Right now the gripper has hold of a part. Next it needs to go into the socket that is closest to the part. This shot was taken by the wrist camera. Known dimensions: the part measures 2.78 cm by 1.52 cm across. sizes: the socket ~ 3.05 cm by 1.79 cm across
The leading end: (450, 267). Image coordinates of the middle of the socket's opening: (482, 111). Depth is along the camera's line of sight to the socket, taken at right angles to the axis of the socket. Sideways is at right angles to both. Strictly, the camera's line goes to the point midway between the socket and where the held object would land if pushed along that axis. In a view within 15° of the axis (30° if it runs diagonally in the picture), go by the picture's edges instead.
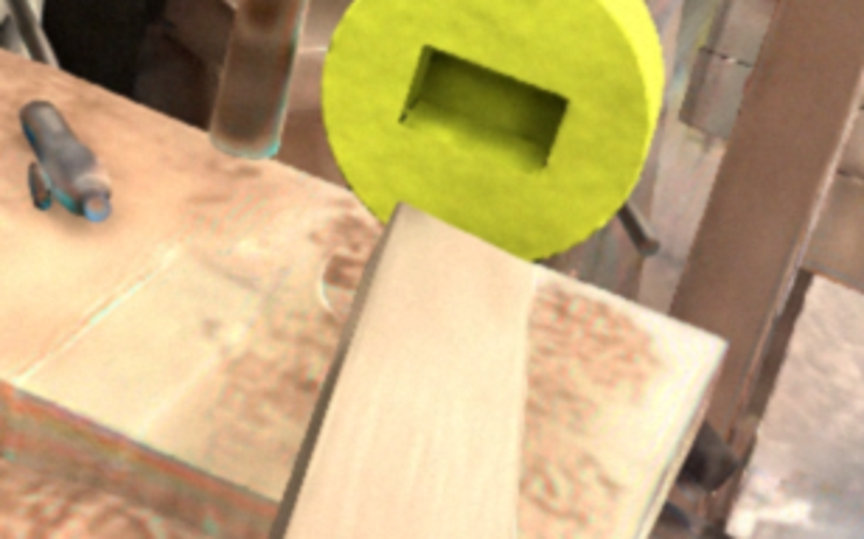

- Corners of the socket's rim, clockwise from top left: (423, 43), (569, 98), (540, 178), (397, 124)
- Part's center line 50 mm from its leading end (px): (424, 385)
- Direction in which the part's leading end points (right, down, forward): [0.05, -0.27, 0.96]
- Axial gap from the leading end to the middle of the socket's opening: 34.3 mm
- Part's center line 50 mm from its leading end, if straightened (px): (380, 399)
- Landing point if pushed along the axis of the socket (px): (486, 198)
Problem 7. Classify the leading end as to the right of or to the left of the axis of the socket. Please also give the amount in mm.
Right, 9.3 mm
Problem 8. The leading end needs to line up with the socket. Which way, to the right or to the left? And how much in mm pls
Left, 9.3 mm
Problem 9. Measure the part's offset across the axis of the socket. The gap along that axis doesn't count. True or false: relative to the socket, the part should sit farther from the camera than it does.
False
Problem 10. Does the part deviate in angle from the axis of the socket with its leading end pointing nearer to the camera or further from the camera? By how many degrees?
Further, 7°
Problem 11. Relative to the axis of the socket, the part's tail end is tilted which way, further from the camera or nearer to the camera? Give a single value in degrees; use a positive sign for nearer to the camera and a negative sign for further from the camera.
7
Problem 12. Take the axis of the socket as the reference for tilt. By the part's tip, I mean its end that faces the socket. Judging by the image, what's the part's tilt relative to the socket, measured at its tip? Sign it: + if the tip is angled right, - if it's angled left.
-5°
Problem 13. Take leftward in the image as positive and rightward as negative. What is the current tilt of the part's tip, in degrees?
5°
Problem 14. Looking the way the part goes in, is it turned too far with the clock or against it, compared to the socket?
With it
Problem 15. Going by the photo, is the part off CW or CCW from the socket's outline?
It's off 7° CW.
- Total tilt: 9°
